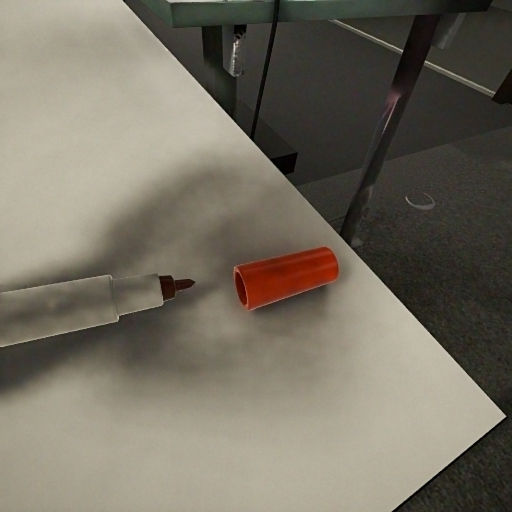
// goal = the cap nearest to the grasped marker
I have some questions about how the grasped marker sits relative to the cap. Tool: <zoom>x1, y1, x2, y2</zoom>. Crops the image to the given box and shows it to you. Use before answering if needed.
<zoom>120, 190, 290, 360</zoom>
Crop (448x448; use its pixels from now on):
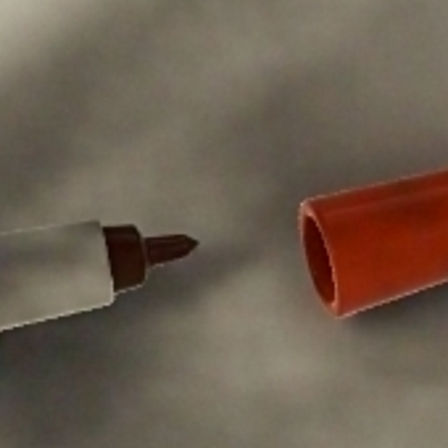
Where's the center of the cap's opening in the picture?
[318, 259]
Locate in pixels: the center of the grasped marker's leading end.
[200, 242]
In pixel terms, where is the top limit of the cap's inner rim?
[306, 216]
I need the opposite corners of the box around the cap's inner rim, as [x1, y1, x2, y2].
[303, 216, 333, 303]
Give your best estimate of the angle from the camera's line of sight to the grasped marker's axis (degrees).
81
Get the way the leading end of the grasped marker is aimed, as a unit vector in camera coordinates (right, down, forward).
[0.92, -0.16, 0.36]
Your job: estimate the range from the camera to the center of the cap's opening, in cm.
10.8 cm
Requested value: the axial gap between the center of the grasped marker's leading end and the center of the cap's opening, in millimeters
14.1
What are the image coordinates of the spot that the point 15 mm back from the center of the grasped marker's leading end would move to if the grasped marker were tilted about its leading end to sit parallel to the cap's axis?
[84, 273]
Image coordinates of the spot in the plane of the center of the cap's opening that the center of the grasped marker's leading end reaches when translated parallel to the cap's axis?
[302, 215]
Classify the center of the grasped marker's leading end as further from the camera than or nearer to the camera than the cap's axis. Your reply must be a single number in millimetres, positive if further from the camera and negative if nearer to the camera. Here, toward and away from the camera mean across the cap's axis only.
2.3
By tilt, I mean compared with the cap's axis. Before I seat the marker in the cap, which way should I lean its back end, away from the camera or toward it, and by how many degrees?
Away from the camera, by 4 degrees.
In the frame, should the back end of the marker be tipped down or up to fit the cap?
down
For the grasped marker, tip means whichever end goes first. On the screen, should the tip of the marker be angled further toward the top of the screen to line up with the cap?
Yes
